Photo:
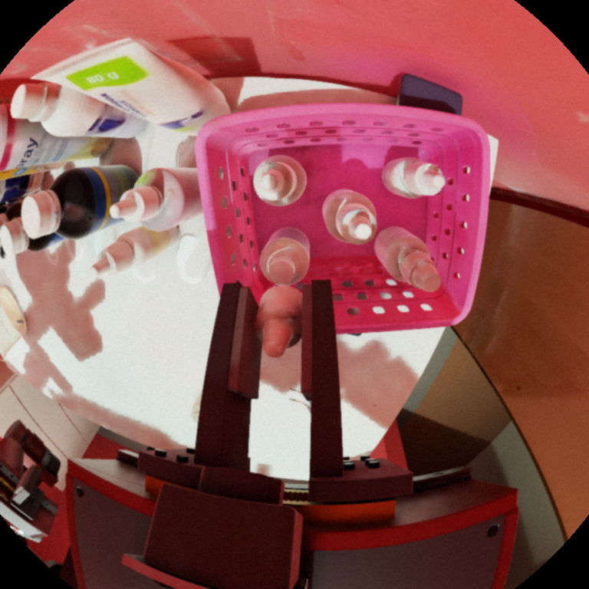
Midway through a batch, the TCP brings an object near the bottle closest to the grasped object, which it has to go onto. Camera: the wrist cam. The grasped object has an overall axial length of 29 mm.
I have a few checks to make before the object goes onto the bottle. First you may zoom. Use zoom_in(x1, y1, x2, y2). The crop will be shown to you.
zoom_in(250, 230, 410, 390)
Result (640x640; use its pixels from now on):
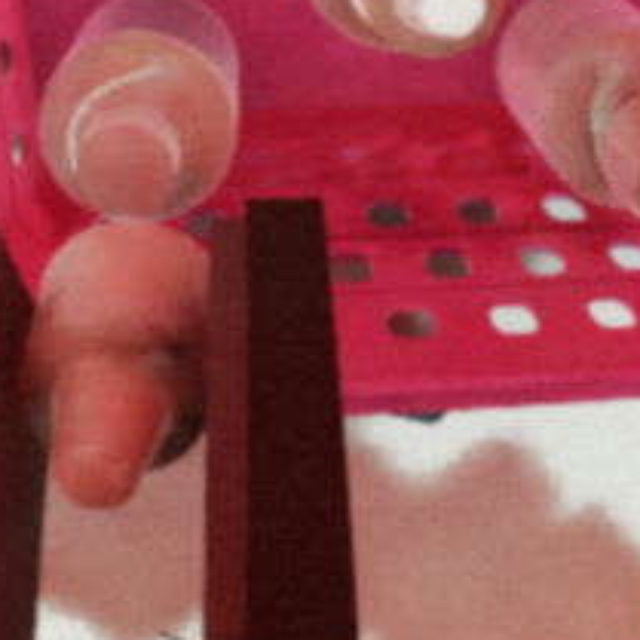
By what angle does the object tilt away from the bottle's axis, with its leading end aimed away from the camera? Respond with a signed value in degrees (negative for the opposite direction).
-1
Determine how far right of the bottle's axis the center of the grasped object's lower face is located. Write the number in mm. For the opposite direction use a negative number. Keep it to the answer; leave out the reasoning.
5
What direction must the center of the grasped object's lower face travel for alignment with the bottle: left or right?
left
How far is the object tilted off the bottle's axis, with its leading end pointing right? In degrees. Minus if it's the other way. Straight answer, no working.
1
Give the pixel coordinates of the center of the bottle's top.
(124, 172)
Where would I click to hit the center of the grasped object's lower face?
(134, 303)
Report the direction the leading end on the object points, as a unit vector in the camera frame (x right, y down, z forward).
[0.08, -0.46, 0.88]
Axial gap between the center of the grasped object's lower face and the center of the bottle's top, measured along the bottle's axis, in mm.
34 mm
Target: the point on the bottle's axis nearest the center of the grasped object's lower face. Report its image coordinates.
(89, 292)
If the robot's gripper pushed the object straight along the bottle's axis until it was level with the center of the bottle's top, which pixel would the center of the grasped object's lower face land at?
(159, 181)
